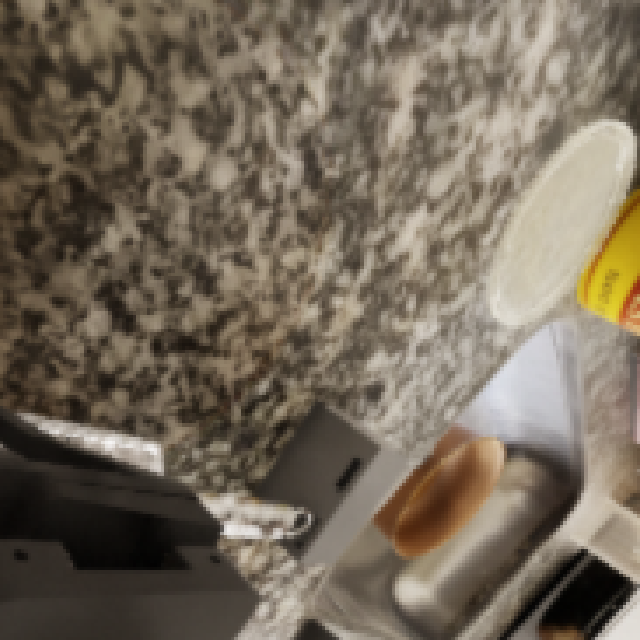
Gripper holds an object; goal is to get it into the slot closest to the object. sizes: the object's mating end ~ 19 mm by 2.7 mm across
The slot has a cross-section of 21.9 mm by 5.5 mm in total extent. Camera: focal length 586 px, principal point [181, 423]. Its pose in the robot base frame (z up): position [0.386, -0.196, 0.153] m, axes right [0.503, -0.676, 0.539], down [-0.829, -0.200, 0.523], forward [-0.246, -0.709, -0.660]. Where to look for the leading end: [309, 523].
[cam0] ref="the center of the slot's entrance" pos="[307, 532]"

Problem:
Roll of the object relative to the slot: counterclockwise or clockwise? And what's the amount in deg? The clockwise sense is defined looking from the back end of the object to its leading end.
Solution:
Unclear from this view: somewhere between 22.0° clockwise and 5.0° counterclockwise. I'd look again from closer, or from another side.

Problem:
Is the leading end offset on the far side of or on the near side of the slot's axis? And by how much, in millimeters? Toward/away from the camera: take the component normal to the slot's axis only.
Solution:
Can't tell exactly from this view: probably between 9.0 mm to the near side and 1.0 mm to the far side. I'd look again from closer, or from another side.

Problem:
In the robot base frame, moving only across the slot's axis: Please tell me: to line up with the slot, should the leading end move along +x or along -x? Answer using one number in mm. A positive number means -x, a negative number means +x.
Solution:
5.0

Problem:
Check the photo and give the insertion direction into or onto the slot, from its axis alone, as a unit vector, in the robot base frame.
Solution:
[0.00, -1.00, 0.00]

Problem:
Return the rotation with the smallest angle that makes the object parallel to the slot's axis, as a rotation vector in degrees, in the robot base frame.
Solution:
[1, 0, -2]
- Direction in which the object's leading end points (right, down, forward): [0.71, 0.18, 0.68]
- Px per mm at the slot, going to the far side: 1.6
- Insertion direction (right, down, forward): [0.68, 0.20, 0.71]

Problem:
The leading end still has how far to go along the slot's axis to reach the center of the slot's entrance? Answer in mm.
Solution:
Unclear from this far: about 0 to 15 mm. A closer look would help.
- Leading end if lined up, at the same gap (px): [305, 531]
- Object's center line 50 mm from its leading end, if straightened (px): [256, 515]
